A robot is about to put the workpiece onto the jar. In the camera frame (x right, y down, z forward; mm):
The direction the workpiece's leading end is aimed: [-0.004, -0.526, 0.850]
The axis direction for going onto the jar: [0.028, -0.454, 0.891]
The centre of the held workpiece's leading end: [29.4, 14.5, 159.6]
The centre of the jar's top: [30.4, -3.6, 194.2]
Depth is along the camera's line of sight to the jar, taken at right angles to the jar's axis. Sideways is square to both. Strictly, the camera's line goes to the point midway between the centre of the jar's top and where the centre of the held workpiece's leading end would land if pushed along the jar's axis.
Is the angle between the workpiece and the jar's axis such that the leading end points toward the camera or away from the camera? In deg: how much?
5° toward
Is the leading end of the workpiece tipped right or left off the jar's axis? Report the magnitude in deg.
0°
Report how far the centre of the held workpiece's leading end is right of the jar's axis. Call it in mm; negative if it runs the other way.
0.0
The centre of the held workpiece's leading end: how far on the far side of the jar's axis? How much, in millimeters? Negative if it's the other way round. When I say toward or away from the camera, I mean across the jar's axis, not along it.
0.4
